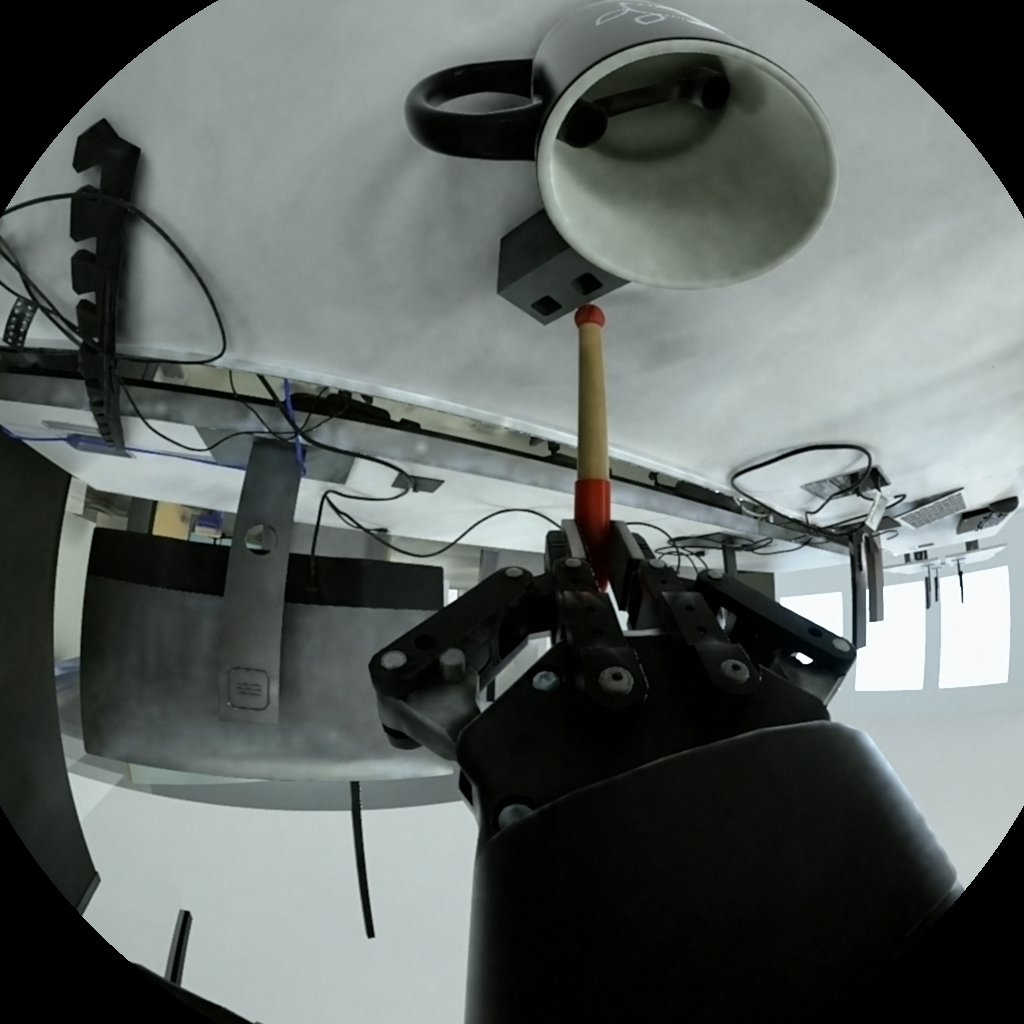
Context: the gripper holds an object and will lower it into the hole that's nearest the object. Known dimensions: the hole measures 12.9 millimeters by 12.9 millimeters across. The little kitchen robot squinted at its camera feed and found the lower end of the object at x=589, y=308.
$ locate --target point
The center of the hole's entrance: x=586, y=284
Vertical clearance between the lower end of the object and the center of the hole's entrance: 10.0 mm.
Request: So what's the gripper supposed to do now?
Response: Swing the object's rear end 2° to the right and 7° nearer to the camera, pivoting on its leading end. Move the object 8 mm nearer to the camera. Then slide it straight in.
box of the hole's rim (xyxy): [567, 271, 604, 296]
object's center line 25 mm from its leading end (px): x=591, y=351
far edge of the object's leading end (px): x=590, y=314
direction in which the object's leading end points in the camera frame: [0.04, -0.99, 0.10]
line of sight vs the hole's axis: 45°
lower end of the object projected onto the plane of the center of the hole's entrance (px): x=587, y=294
